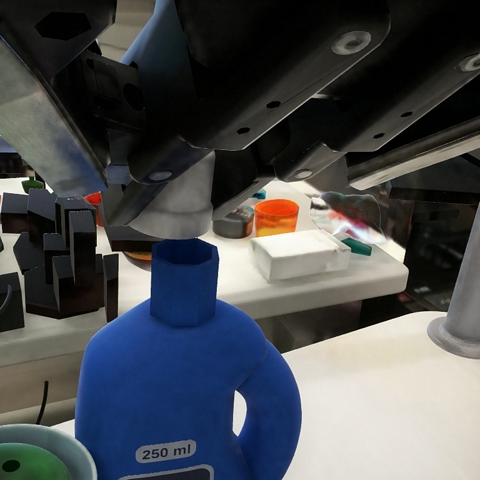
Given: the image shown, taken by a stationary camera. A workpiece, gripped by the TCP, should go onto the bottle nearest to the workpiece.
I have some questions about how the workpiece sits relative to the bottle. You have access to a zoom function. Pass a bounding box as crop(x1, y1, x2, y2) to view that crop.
crop(80, 130, 240, 290)
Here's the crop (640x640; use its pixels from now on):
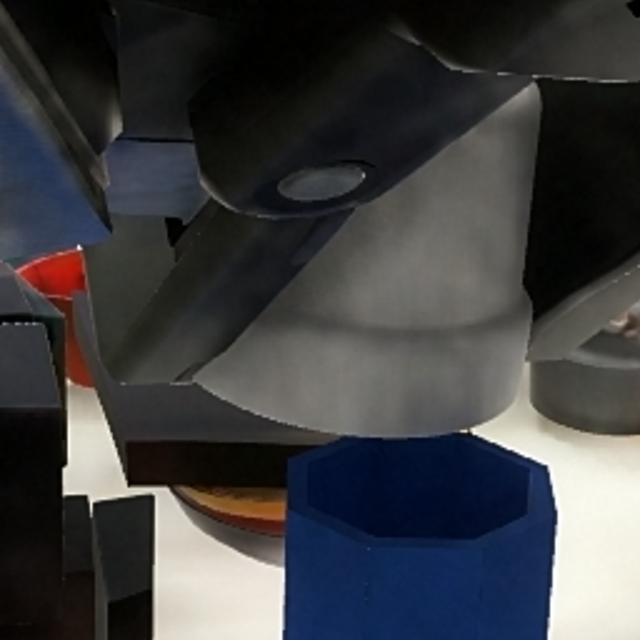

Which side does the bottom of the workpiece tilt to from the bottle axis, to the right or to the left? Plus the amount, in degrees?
Left, 5 degrees

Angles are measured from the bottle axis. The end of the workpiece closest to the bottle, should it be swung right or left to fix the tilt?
It should be swung right.

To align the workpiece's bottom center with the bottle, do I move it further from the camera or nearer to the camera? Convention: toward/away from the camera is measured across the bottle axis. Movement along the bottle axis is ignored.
Nearer

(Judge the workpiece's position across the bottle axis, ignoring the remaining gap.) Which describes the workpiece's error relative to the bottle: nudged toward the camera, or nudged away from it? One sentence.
It's nudged away from the camera.

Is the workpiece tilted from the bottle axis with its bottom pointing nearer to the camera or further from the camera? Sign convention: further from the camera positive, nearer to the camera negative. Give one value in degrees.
0

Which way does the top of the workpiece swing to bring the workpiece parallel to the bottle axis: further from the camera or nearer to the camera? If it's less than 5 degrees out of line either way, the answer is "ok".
ok

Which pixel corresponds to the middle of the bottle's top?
(421, 486)

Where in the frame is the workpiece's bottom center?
(347, 363)

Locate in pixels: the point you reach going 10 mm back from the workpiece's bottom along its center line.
(365, 235)

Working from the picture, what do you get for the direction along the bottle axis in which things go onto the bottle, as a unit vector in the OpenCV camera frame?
[-0.09, 0.91, 0.42]

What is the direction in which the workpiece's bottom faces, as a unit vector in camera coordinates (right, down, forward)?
[-0.18, 0.90, 0.40]

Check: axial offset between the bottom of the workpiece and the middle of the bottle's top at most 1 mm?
No

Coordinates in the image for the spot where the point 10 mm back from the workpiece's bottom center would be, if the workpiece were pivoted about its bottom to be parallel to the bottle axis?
(352, 234)

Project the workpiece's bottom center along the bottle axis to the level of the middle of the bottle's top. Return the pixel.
(344, 432)
